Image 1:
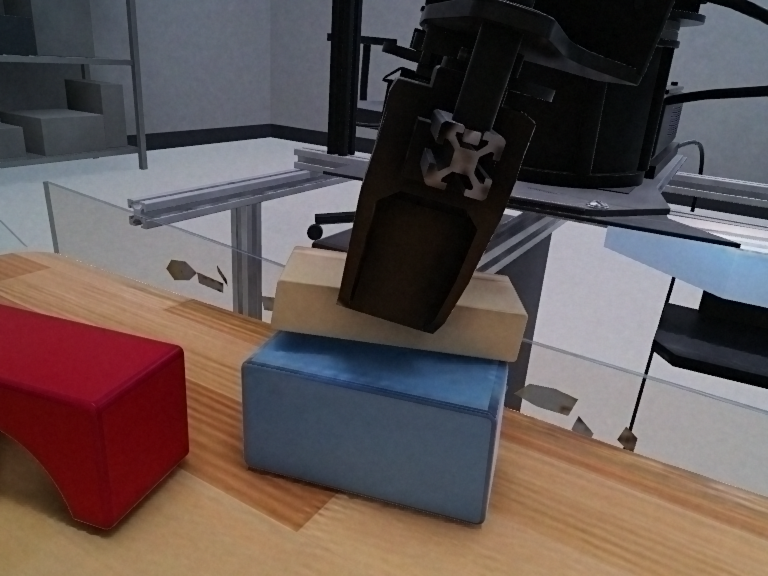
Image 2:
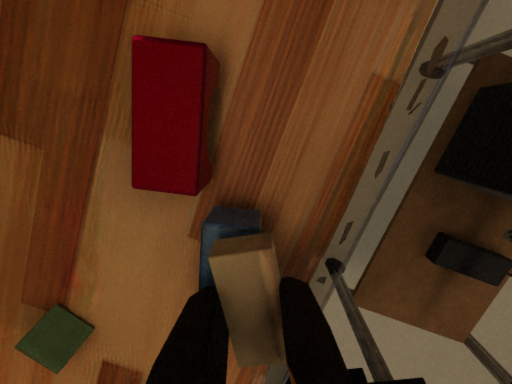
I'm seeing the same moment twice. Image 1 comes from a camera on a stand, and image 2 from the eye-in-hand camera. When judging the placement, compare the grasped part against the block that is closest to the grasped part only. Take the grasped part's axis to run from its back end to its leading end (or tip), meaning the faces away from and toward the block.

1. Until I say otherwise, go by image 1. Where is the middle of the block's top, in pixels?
(379,359)
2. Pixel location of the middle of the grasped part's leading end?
(393,323)
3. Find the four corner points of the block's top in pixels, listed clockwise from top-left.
(239,361), (289,316), (509,357), (497,416)
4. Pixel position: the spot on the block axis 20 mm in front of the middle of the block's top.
(385,281)
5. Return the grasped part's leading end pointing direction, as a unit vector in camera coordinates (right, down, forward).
[-0.15, 0.92, 0.37]
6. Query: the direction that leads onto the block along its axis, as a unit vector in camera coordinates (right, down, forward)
[-0.07, 0.93, 0.36]
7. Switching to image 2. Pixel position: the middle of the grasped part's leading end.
(255,292)
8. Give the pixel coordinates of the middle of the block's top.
(226,285)
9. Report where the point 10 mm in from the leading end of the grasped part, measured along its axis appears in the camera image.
(254,308)
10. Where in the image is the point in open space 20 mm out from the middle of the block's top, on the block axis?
(219,314)
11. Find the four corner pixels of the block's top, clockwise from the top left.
(200,224), (261,230), (250,339), (195,334)
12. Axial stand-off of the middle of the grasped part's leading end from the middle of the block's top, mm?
4 mm
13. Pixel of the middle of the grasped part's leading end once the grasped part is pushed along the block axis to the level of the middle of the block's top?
(255,287)
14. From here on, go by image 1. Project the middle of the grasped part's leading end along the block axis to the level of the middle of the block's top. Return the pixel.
(392,335)
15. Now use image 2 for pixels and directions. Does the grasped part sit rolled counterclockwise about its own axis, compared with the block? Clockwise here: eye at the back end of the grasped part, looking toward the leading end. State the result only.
Yes
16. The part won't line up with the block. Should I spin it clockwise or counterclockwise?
Spin it 16° clockwise.
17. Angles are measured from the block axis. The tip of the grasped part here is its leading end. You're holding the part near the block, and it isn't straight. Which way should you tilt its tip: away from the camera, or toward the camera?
away
